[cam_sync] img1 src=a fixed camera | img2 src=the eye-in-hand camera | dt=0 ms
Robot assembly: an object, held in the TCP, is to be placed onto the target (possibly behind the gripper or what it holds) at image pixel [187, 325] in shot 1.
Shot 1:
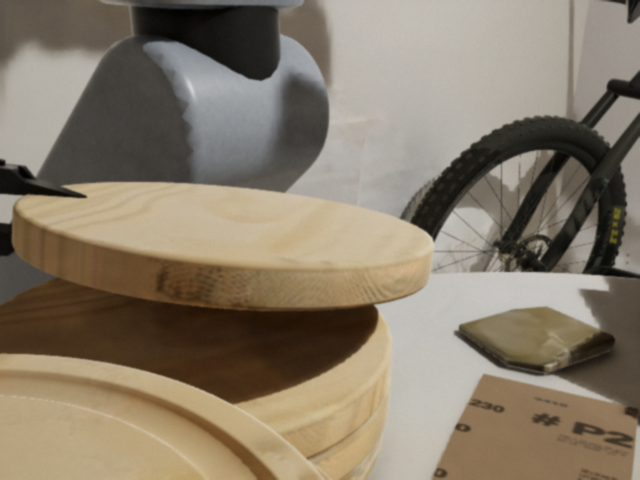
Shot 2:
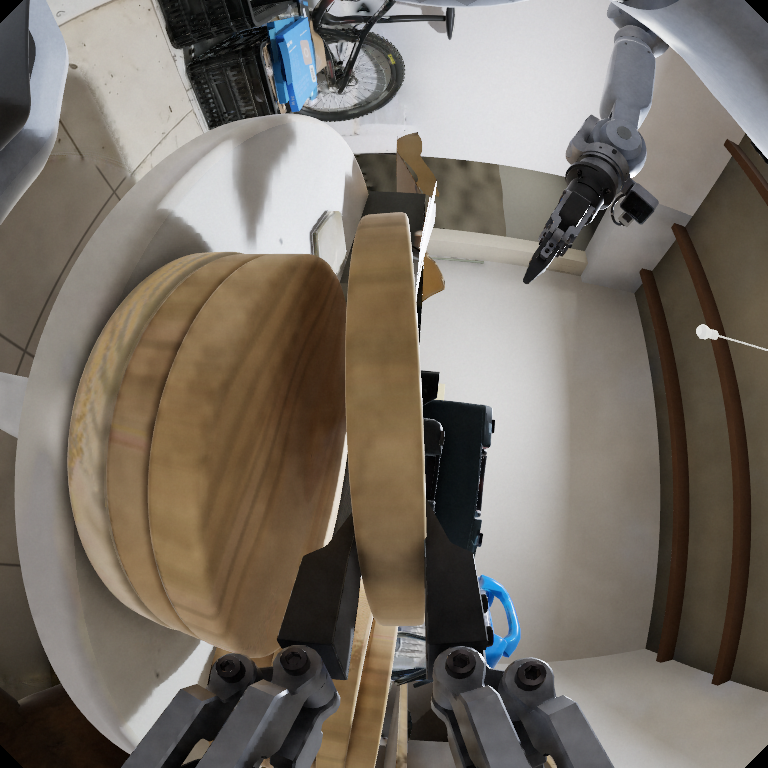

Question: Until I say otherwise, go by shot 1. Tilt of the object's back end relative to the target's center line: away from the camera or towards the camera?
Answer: Away

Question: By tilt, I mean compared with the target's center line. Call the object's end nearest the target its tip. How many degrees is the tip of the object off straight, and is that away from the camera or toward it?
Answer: 7.2°, toward the camera

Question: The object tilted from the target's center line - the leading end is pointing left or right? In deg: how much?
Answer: Left, 5.3 deg

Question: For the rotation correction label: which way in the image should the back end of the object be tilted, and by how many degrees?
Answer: Left, 5.3°

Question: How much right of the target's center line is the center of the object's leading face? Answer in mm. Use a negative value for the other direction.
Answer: 21.2

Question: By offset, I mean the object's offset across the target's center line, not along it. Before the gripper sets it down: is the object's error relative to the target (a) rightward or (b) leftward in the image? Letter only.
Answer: a

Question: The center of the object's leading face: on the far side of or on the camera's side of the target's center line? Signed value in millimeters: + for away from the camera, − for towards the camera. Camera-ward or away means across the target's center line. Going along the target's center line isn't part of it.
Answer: 16.9

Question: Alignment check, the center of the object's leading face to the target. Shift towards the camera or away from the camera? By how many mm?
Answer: Towards, 16.9 mm
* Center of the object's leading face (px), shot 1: [228, 250]
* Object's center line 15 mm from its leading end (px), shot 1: [231, 222]
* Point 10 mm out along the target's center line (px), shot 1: [186, 307]
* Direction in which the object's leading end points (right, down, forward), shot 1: [-0.11, 0.97, 0.19]
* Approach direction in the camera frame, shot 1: [-0.04, 0.94, 0.33]
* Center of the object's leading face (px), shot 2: [381, 420]
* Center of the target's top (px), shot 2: [311, 461]
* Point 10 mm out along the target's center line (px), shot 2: [329, 464]
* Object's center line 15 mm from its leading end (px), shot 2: [410, 418]
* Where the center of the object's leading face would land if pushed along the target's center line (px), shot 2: [320, 412]
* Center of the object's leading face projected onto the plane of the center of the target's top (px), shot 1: [228, 310]
